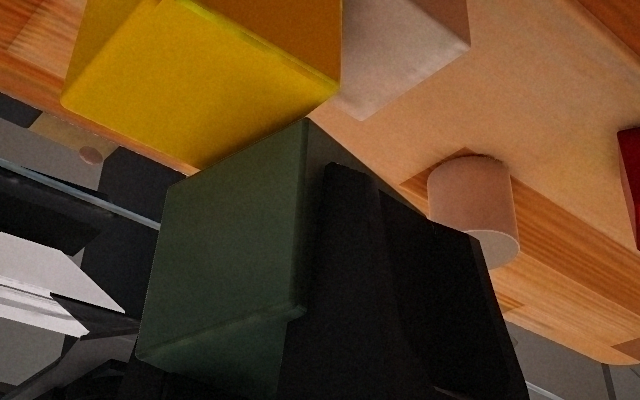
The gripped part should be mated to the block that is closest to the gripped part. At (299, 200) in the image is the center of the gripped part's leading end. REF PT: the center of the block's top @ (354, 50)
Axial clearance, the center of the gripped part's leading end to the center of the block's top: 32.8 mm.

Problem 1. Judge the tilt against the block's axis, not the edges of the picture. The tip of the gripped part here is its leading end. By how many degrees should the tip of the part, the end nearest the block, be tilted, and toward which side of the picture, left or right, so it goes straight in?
2° to the left
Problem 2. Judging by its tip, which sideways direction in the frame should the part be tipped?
Left
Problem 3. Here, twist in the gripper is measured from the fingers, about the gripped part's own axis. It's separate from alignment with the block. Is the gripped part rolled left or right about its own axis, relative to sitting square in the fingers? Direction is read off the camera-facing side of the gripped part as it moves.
Right
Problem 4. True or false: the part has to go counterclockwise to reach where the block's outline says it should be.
True.
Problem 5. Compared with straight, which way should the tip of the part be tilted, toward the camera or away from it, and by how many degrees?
Toward the camera, 2°
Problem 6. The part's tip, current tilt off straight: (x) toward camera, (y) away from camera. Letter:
y
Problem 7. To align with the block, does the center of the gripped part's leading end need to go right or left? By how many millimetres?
8.7 mm right
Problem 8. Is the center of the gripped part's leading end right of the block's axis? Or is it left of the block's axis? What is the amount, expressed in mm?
8.7 mm left
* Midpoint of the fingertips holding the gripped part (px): (302, 248)
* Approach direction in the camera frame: [0.02, -0.84, 0.55]
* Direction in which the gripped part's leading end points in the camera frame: [0.05, -0.82, 0.57]
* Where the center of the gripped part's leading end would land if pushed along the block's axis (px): (306, 48)
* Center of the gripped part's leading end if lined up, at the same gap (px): (355, 202)
